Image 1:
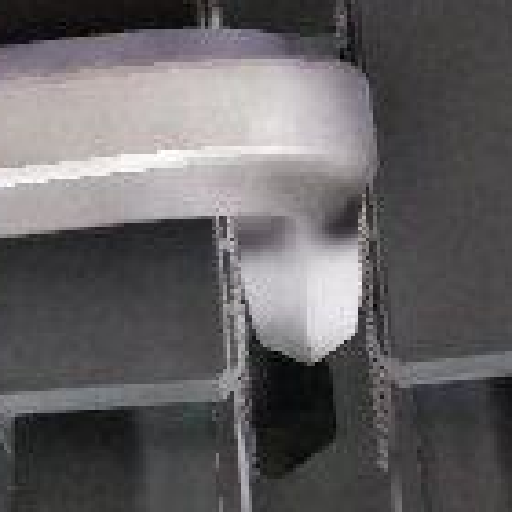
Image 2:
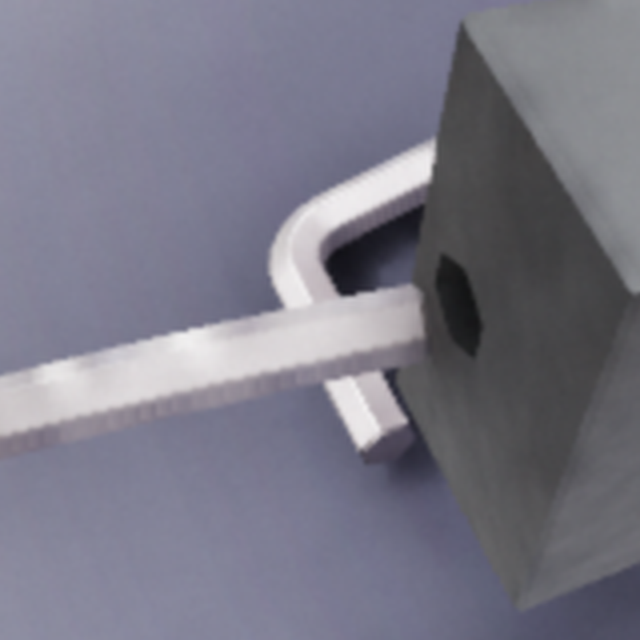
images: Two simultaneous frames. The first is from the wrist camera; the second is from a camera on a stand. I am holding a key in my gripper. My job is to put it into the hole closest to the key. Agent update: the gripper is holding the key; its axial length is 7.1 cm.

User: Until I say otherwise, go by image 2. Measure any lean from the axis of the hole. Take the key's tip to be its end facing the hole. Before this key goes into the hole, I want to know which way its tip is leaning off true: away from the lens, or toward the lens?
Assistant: Toward the lens

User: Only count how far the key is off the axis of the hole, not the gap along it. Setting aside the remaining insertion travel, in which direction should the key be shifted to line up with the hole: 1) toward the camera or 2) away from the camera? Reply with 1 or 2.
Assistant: 1

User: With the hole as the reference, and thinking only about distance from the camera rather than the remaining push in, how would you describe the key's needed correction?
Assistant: Closer to the camera

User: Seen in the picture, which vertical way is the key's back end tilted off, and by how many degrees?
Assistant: Up, 6°

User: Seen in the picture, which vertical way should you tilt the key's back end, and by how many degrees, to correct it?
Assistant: Down, 6°

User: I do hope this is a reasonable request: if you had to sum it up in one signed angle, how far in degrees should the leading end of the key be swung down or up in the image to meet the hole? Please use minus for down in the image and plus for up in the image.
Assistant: +6°
